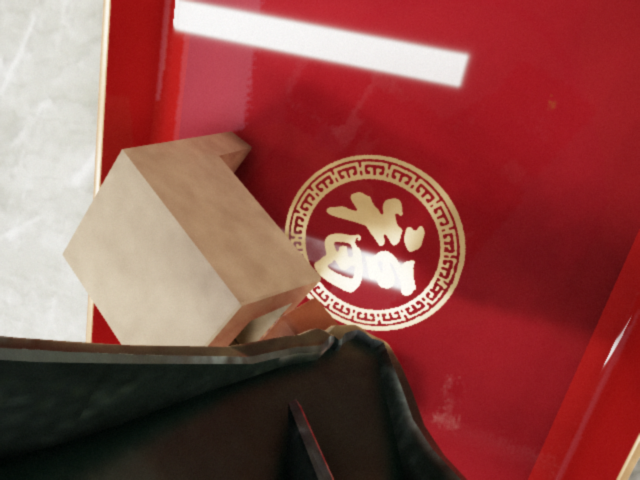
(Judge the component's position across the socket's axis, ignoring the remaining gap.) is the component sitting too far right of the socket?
yes
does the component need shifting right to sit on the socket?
no
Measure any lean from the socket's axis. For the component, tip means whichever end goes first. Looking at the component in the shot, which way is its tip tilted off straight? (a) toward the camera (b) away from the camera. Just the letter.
b
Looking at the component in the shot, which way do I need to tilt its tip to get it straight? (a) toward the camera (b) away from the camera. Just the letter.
a
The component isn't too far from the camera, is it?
No, it isn't.
